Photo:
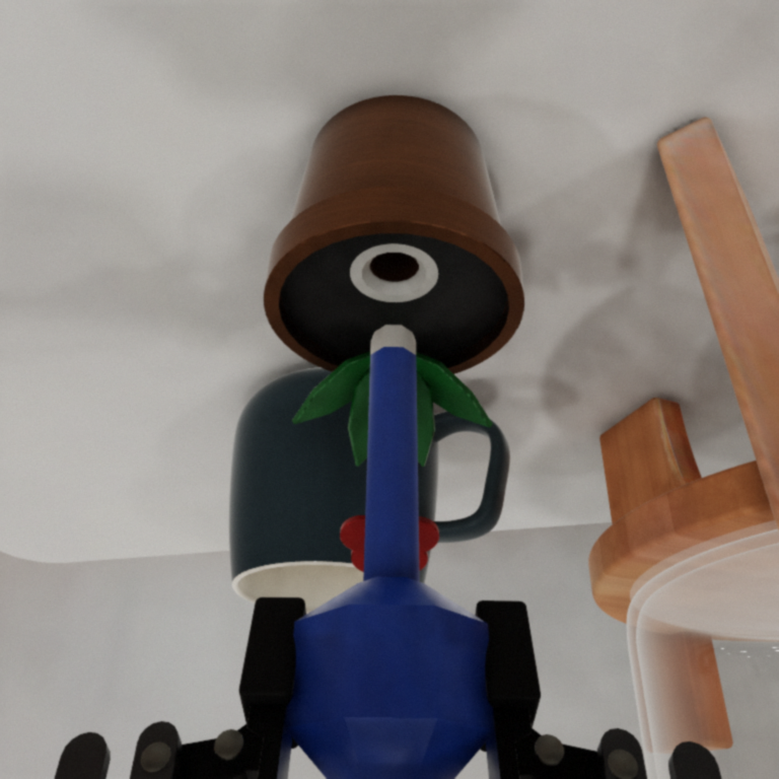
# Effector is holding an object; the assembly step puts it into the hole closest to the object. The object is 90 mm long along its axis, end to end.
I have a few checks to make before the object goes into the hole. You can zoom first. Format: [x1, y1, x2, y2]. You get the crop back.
[250, 130, 550, 430]
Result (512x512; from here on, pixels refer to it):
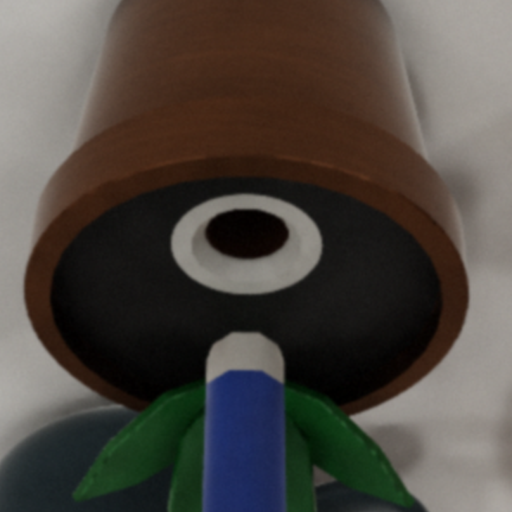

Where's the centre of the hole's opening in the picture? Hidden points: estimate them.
(246, 247)

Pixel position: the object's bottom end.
(245, 351)

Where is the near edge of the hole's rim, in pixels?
(247, 211)

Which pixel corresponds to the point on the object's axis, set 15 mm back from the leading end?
(244, 445)

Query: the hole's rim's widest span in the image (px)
103

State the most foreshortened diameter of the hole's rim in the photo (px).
68

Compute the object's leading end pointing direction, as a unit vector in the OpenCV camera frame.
[0.01, -0.82, 0.57]

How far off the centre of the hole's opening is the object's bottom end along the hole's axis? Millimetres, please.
22.4 mm

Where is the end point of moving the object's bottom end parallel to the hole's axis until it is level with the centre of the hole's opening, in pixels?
(248, 224)

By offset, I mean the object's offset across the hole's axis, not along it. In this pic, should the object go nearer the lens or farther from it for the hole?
Farther

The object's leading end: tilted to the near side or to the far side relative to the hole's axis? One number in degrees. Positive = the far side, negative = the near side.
2.9

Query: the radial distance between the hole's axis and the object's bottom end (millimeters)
5.0
